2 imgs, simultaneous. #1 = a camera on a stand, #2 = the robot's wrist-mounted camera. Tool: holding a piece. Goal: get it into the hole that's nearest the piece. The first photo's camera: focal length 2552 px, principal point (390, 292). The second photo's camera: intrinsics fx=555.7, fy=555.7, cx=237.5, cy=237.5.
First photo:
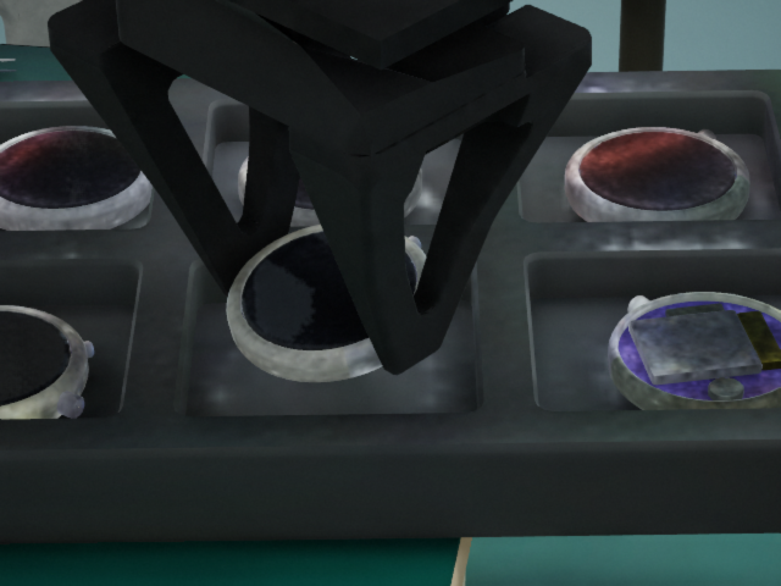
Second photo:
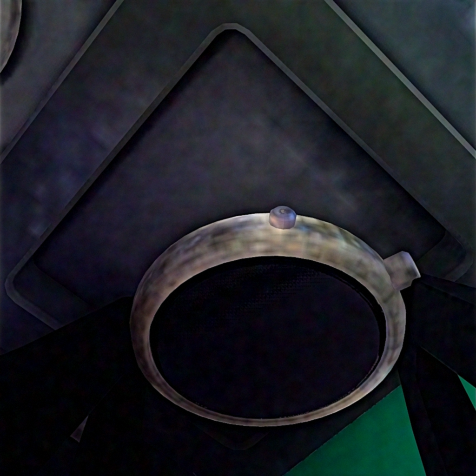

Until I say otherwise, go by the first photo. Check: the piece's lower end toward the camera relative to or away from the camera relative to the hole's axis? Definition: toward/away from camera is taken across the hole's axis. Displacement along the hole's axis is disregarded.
toward
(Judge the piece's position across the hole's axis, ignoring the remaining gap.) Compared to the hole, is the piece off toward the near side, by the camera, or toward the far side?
Toward the near side, 6 mm.
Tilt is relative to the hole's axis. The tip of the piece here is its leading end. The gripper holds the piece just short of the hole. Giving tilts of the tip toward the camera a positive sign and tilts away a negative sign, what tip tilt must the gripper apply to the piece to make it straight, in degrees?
+9°
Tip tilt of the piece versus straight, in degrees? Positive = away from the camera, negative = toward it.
+9°
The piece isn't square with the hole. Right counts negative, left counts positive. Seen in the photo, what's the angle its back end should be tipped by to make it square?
-9°
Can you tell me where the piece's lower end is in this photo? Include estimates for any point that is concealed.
(334, 314)
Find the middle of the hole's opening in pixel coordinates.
(330, 331)
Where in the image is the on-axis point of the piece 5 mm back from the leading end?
(330, 297)
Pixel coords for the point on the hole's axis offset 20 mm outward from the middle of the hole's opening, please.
(328, 255)
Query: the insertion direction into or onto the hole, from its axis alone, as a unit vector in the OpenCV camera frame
[0.02, 0.83, 0.55]
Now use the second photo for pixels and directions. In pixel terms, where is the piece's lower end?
(265, 314)
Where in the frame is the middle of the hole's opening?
(235, 274)
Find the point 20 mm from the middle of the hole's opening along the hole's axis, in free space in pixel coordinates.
(233, 336)
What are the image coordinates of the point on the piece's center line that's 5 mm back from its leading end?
(267, 335)
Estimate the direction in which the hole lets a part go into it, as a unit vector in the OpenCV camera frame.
[0.01, -0.42, 0.91]
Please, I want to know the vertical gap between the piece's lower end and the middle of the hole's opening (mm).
9
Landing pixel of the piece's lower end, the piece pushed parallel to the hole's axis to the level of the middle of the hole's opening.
(263, 289)
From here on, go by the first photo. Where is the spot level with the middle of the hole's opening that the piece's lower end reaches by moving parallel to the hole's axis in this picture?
(335, 346)
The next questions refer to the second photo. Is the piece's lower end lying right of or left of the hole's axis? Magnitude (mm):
5 mm right
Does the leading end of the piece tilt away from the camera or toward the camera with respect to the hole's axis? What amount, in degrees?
12 deg toward
